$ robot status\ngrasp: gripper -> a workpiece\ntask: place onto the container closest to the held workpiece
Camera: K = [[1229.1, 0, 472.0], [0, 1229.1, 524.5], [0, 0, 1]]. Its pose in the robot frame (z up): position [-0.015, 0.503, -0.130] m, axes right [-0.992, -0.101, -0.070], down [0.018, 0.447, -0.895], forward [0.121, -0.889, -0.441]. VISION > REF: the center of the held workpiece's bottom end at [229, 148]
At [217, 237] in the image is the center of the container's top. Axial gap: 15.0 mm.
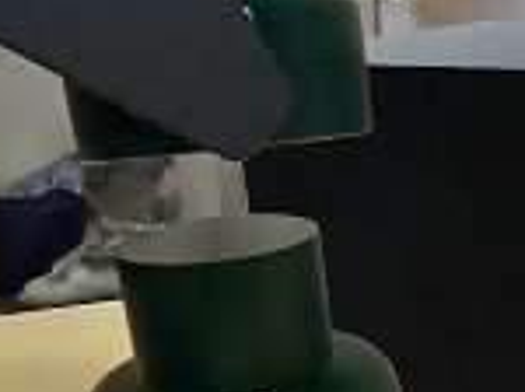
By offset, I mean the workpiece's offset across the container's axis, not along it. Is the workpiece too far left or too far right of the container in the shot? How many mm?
Right, 3.7 mm
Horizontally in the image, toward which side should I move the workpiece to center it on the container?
The left.
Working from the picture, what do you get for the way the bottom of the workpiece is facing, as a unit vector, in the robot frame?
[-0.05, 0.13, -0.99]
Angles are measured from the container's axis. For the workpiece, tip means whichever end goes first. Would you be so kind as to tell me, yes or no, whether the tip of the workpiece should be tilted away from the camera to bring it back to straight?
Yes
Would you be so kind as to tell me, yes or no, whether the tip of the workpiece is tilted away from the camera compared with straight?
No
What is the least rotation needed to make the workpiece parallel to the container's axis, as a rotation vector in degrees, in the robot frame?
[-7, -3, 0]
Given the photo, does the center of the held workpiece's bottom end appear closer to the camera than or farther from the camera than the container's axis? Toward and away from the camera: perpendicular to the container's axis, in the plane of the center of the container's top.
Closer
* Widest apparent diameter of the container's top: 208 px
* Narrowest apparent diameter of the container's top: 44 px
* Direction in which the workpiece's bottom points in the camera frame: [0.10, 0.94, 0.32]
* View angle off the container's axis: 78.0°
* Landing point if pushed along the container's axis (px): [246, 257]
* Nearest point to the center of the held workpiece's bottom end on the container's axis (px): [200, 135]
